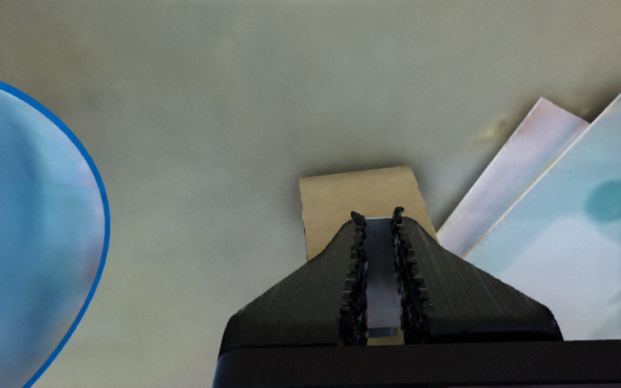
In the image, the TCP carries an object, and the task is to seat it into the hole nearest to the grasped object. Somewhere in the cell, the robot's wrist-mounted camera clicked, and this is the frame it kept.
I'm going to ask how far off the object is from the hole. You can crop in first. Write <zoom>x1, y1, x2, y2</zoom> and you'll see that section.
<zoom>310, 170, 500, 360</zoom>
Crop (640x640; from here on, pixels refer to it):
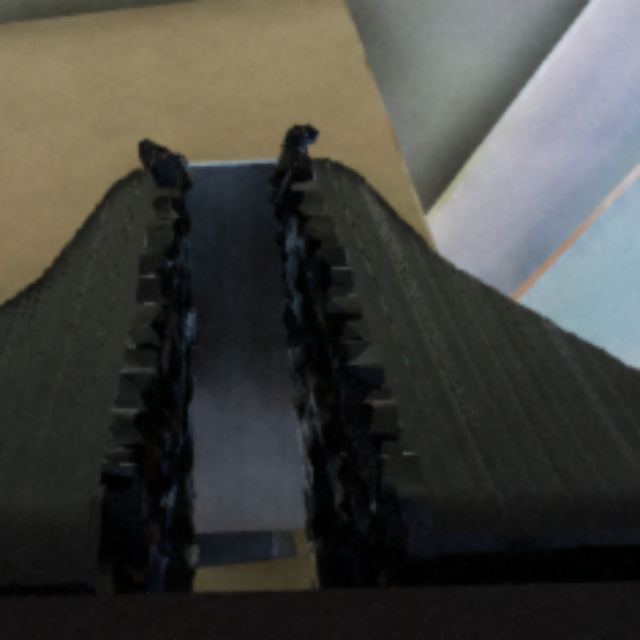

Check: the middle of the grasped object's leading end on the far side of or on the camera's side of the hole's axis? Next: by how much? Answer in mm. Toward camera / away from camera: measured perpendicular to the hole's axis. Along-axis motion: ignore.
Camera's side, 0.2 mm

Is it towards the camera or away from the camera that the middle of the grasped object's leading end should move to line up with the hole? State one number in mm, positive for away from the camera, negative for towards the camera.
+0.2

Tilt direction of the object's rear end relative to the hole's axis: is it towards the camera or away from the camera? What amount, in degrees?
Away, 24°

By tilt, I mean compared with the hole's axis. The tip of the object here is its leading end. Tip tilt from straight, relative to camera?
24° toward the camera.

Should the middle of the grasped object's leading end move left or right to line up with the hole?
Left

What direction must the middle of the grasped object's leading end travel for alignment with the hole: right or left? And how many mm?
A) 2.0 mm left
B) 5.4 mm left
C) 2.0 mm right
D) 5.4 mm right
B

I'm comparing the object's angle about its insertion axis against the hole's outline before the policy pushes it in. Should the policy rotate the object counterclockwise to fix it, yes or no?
Yes.

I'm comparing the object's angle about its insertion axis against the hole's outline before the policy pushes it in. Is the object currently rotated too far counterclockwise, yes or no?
No.

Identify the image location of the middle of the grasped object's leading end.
[252, 529]

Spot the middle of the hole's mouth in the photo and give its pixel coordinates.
[189, 550]

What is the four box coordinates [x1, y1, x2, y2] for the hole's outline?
[101, 526, 279, 576]

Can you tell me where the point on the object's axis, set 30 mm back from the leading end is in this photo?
[234, 175]

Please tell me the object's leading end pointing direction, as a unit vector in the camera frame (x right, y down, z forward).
[0.07, 0.99, 0.16]

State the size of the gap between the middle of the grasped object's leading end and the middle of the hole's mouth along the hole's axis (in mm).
2.4 mm

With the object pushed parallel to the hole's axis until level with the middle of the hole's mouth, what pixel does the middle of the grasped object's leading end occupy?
[253, 550]

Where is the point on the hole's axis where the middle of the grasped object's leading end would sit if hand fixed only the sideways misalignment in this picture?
[188, 530]

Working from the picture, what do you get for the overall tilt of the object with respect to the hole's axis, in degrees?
24°
